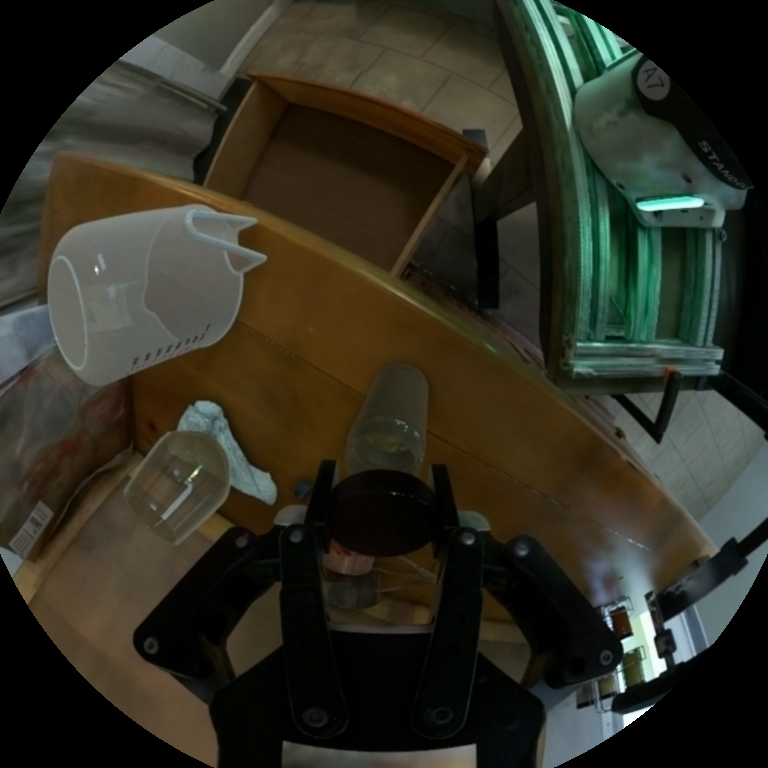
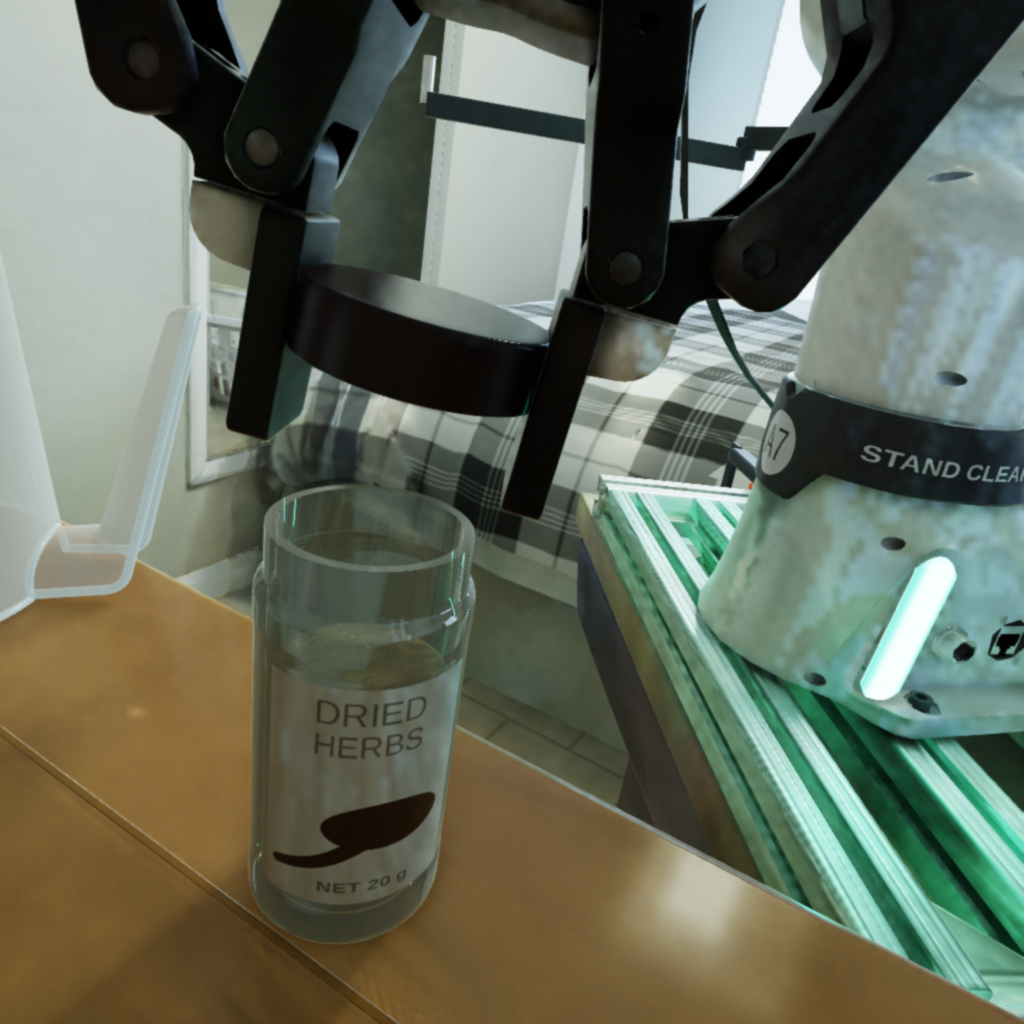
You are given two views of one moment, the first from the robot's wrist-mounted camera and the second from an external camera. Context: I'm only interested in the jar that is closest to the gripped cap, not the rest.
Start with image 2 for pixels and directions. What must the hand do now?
Swing the gripped cap's rear end 8° left, pivoting on its leading end. Move the gripped cap 5.1 mm left. Then push it straight on.
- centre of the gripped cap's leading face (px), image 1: (382, 507)
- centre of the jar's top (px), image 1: (382, 464)
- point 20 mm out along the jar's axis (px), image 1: (374, 493)
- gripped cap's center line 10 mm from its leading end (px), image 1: (382, 526)
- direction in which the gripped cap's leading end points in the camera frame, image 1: [0.01, -0.43, 0.90]
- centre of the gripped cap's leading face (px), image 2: (415, 370)
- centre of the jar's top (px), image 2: (372, 523)
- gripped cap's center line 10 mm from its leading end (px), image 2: (429, 313)
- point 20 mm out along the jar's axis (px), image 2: (381, 419)
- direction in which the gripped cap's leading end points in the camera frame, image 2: [-0.28, 0.89, 0.37]
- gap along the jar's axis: 29.2 mm
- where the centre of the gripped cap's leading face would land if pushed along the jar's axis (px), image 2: (400, 522)
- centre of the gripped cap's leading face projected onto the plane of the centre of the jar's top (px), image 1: (391, 462)
